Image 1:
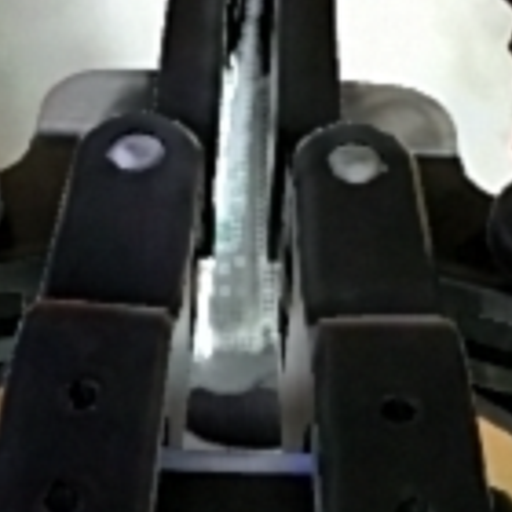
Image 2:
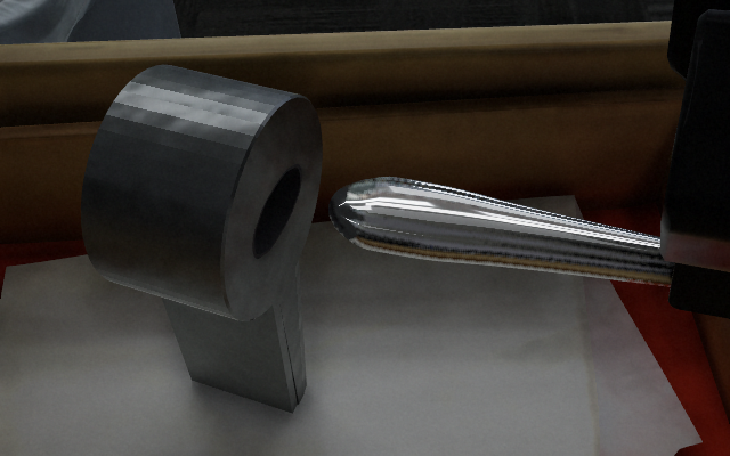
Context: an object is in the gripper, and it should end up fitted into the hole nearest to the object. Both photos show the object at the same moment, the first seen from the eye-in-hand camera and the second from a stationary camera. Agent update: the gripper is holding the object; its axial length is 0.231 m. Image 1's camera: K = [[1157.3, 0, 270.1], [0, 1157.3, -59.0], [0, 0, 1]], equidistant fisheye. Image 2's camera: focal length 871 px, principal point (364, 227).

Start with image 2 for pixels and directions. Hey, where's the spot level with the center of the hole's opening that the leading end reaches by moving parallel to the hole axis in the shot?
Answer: (283, 191)
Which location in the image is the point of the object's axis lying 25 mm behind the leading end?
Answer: (431, 222)
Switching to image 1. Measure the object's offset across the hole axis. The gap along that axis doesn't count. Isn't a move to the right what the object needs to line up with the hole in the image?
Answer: Yes
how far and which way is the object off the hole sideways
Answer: 3.9 mm left
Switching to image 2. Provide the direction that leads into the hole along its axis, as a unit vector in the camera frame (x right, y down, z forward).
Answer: [-0.94, -0.25, 0.25]
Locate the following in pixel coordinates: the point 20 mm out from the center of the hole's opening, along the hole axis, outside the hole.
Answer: (356, 230)
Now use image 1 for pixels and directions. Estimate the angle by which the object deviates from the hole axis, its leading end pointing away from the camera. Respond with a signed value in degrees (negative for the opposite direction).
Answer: 5
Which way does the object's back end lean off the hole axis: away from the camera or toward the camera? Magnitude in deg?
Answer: Toward, 5°
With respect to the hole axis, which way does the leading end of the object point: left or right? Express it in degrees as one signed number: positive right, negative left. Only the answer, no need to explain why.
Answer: 0
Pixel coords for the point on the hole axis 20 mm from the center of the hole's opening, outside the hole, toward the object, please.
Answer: (249, 347)
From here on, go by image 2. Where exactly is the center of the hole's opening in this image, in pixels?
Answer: (278, 210)
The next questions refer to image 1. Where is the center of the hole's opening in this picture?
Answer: (243, 416)
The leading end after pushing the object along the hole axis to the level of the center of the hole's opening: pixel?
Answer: (221, 425)
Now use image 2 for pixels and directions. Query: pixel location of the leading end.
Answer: (330, 203)
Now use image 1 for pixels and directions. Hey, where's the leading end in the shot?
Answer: (224, 385)
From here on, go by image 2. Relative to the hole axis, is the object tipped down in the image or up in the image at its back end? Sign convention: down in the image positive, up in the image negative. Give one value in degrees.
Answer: -3
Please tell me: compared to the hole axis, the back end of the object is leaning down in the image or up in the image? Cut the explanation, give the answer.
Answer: Up
